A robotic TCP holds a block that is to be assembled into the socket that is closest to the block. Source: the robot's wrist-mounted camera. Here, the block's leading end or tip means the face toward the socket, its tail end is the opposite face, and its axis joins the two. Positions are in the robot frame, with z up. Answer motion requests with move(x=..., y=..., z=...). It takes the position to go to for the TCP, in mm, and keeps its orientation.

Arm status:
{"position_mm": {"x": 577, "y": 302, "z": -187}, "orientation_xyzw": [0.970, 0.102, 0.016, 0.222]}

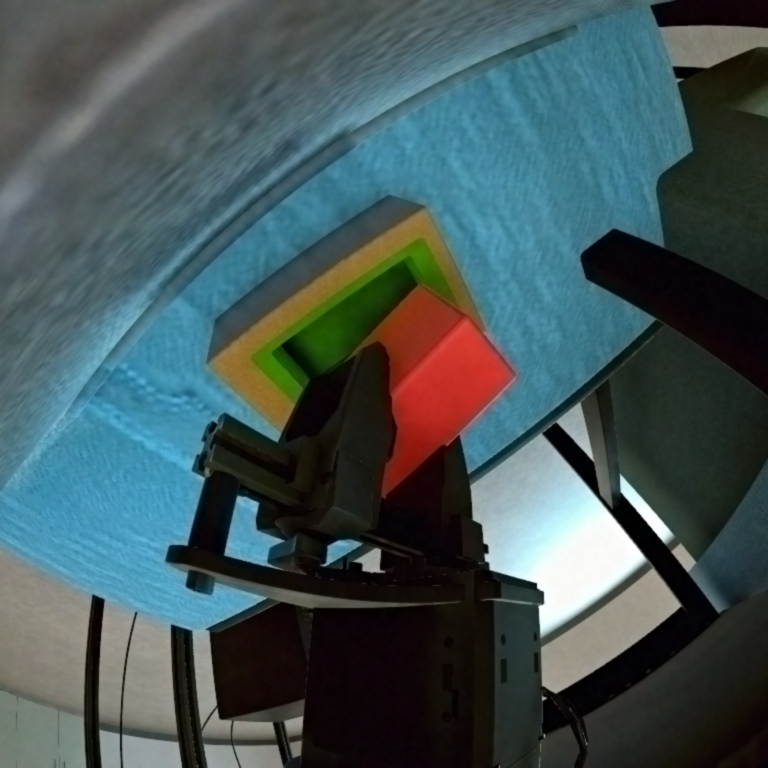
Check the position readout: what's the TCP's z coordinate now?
-187 mm
